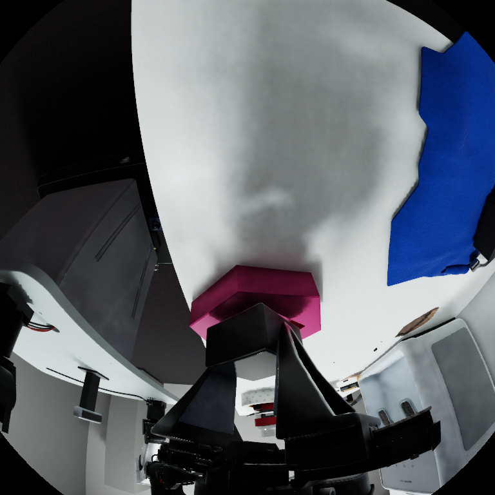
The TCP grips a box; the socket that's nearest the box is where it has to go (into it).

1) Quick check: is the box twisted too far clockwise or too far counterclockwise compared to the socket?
clockwise
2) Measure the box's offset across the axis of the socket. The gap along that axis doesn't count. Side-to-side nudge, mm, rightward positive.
4.5 mm
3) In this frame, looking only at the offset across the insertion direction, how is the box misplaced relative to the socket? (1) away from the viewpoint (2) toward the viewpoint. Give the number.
2
